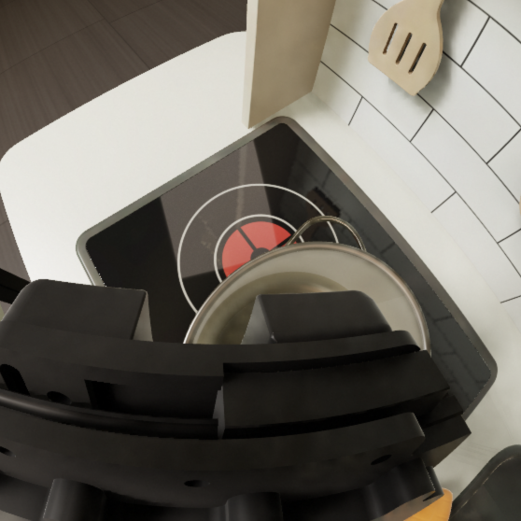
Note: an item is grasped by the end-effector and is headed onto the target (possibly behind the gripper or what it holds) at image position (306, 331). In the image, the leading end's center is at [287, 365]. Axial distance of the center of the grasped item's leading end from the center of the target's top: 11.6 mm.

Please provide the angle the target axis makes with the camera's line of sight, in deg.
14°

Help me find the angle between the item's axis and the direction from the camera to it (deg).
17°

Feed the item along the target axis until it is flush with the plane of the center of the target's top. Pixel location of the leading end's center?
[283, 364]

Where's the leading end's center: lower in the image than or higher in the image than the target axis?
lower
